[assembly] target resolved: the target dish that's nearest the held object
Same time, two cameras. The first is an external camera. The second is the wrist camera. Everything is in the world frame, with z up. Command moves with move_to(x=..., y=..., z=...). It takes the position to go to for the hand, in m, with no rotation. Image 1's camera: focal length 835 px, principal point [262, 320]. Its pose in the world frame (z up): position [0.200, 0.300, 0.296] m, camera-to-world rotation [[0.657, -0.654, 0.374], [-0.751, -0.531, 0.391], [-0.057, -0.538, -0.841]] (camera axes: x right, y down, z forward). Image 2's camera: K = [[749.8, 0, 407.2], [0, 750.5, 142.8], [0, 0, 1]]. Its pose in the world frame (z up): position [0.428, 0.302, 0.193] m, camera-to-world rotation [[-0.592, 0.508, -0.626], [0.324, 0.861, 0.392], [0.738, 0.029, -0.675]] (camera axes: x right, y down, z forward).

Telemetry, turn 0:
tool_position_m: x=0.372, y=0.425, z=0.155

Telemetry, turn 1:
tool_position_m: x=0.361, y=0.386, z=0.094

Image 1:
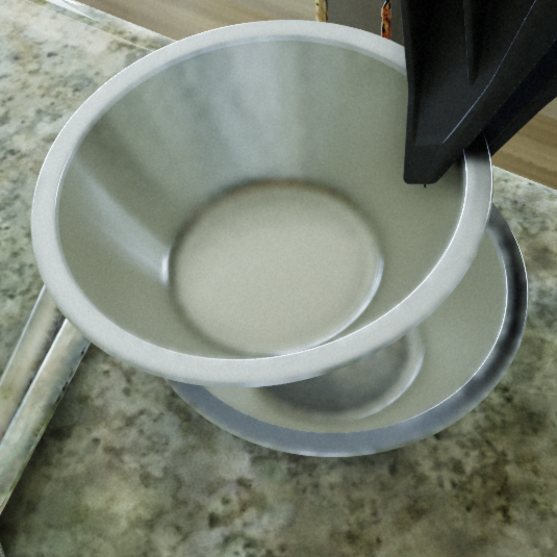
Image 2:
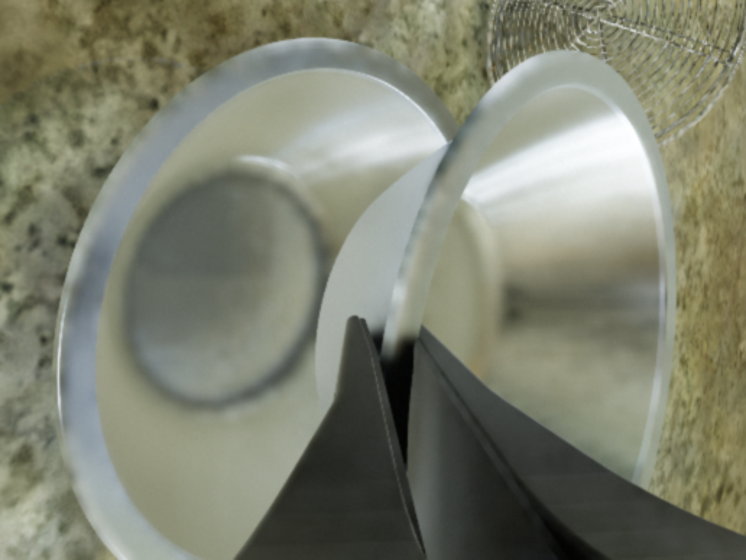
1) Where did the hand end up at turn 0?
x=0.372, y=0.425, z=0.155
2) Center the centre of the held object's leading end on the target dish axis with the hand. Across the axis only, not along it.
move_to(x=0.376, y=0.373, z=0.094)
